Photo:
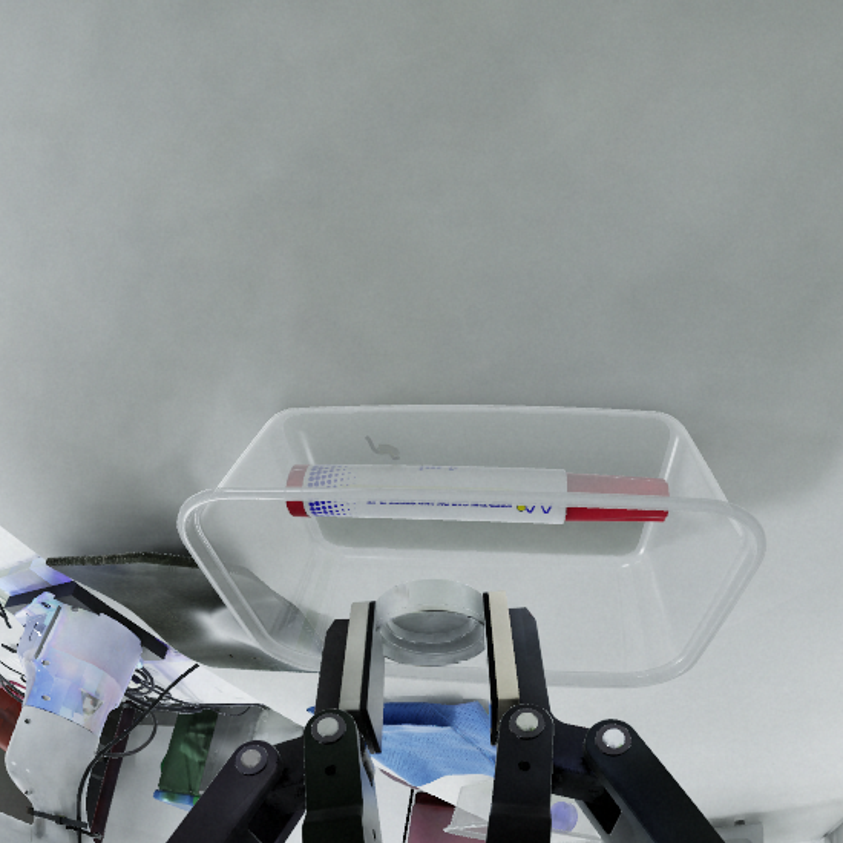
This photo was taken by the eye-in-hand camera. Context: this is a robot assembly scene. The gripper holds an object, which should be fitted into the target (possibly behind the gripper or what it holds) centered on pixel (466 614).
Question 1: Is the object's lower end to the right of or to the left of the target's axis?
Left
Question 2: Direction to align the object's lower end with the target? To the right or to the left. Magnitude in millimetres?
Right, 10.6 mm
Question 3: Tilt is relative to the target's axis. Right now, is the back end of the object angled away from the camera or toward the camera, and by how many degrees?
Toward the camera, 2.0 degrees
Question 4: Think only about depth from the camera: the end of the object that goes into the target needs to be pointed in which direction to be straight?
Toward the camera
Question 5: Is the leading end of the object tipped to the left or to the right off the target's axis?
Left
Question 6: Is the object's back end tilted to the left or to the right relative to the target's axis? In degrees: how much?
Right, 7.4°
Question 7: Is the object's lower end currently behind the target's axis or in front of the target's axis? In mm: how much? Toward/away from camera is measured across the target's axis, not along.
In front, 22.2 mm
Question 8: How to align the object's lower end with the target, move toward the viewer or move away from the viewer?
Away
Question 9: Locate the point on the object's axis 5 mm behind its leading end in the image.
[431, 625]
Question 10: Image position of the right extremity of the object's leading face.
[487, 609]
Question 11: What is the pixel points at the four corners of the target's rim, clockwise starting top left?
[162, 500], [779, 516], [672, 687], [275, 665]
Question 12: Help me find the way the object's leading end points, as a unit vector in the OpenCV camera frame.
[0.01, -0.79, 0.61]
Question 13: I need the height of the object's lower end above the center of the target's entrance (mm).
12.0 mm
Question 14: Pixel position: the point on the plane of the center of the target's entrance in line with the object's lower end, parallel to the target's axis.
[435, 573]
